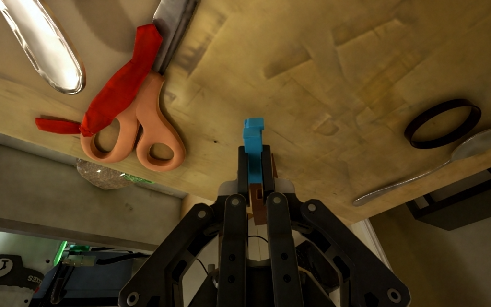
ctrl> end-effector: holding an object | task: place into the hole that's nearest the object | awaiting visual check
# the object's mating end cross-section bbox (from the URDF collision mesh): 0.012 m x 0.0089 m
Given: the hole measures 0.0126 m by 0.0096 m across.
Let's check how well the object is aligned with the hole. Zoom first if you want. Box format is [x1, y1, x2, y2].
[190, 130, 290, 230]
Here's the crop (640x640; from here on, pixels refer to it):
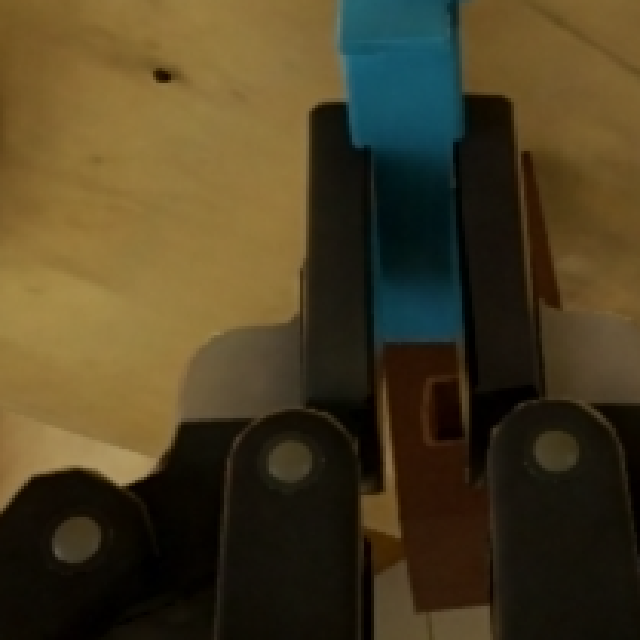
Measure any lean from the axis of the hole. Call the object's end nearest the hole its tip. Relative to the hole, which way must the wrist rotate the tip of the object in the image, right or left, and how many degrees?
Right, 2 degrees
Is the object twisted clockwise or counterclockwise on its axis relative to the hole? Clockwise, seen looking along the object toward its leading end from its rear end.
clockwise
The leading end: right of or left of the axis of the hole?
left
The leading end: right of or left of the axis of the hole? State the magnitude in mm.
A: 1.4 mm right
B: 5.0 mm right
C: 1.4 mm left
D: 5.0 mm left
D
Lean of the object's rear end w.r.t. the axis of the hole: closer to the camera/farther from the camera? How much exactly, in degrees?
1° farther
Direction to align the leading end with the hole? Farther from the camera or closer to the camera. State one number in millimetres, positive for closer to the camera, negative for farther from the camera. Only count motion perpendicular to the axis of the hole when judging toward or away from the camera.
-2.6
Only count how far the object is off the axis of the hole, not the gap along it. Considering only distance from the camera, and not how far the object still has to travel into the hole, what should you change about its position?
Move it farther from the camera
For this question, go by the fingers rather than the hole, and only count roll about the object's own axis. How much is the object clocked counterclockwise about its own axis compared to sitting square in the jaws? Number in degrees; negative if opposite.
-1
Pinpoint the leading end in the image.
x=423, y=314
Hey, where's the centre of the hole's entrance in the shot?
x=471, y=406
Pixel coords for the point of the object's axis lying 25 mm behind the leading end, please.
x=413, y=183
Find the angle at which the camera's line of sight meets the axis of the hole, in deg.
31
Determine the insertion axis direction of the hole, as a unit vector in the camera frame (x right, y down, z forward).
[0.11, 0.65, 0.75]
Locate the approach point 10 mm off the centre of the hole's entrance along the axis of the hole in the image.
x=468, y=368
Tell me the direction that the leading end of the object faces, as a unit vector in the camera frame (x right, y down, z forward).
[0.08, 0.67, 0.74]
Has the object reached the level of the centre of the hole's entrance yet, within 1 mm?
no
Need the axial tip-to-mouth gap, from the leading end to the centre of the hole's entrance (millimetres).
27.6
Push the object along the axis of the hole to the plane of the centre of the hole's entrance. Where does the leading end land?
x=437, y=426
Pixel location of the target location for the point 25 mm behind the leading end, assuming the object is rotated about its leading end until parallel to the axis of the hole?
x=408, y=188
